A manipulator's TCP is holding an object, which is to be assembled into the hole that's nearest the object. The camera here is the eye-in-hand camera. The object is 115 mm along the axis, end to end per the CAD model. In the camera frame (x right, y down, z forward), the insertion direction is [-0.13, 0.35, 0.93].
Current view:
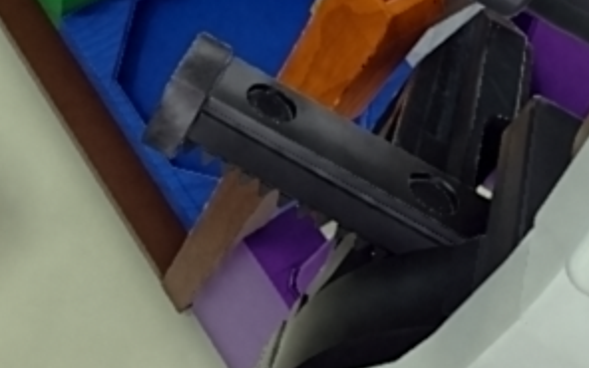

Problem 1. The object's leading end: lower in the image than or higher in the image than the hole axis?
lower
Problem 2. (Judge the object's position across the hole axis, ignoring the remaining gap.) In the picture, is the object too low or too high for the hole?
It's too low in the picture.
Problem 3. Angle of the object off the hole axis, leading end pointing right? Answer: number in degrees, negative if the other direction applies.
-6
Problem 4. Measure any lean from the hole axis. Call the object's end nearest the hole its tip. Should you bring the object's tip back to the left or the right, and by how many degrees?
The right, 6°
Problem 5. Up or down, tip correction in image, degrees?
Up 8°
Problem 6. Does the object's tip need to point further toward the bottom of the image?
No
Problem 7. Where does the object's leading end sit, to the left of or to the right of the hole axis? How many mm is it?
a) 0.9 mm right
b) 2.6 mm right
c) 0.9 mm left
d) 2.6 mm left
d
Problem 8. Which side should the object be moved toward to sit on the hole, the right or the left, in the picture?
right
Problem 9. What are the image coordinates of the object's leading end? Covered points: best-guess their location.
(309, 286)
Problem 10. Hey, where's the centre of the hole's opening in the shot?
(314, 282)
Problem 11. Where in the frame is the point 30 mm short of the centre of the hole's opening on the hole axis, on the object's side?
(348, 254)
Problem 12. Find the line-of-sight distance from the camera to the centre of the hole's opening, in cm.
27.7 cm
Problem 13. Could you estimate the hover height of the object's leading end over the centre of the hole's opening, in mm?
4.8 mm
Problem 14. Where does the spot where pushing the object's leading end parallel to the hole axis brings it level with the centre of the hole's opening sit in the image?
(305, 290)
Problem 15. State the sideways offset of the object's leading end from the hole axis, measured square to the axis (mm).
3.4 mm
